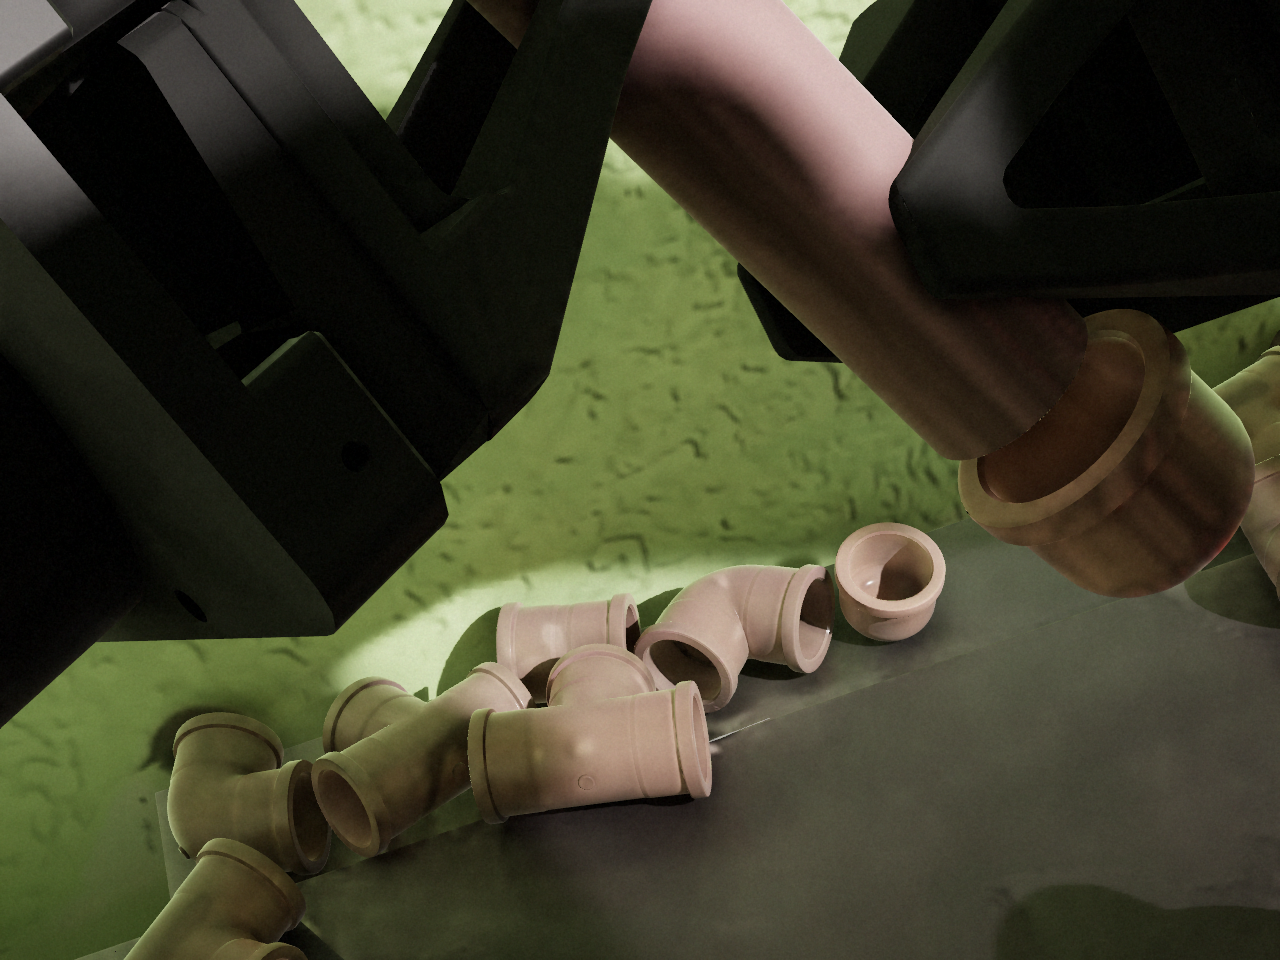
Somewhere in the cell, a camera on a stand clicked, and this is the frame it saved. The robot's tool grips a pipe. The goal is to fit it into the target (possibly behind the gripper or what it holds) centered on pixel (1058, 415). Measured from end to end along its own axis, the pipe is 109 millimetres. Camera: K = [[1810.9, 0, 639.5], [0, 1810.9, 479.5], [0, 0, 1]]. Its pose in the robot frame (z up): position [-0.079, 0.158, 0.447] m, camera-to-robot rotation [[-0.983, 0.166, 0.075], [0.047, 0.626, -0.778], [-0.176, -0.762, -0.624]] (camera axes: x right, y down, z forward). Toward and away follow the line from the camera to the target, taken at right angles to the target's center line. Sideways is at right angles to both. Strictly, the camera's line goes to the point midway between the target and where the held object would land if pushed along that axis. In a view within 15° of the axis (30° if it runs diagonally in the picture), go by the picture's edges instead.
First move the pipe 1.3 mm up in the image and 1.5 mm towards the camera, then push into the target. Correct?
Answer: Not yet. That move goes the wrong way. Swing the pipe's tail end 4° down in the image, pivoting on its leading end. Move the pipe 1.3 mm up in the image and 1.5 mm away from the camera. Then guide it straight in.

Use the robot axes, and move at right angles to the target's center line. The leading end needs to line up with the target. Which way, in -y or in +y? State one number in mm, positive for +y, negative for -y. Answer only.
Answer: -1.8

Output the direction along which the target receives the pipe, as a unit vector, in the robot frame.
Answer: [-0.60, 0.07, -0.79]

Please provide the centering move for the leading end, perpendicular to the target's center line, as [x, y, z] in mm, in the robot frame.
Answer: [-0.7, -1.8, 0.4]

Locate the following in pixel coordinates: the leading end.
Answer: x=1007, y=384

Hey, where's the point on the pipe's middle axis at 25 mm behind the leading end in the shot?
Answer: x=886, y=262

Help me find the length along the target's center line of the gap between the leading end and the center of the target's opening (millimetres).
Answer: 9.9

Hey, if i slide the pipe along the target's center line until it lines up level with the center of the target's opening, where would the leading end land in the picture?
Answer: x=1055, y=426
